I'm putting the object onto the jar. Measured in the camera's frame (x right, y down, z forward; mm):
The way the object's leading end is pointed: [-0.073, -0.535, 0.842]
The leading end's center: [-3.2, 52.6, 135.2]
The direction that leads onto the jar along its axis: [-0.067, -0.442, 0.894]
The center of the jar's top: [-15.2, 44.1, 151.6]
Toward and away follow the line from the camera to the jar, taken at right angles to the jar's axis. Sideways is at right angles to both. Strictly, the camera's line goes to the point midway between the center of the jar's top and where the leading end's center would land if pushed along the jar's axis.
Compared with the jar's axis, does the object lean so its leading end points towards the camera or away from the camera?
towards

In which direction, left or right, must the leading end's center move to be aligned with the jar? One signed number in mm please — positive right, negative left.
-10.7

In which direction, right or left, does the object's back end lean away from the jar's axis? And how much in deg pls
0 deg
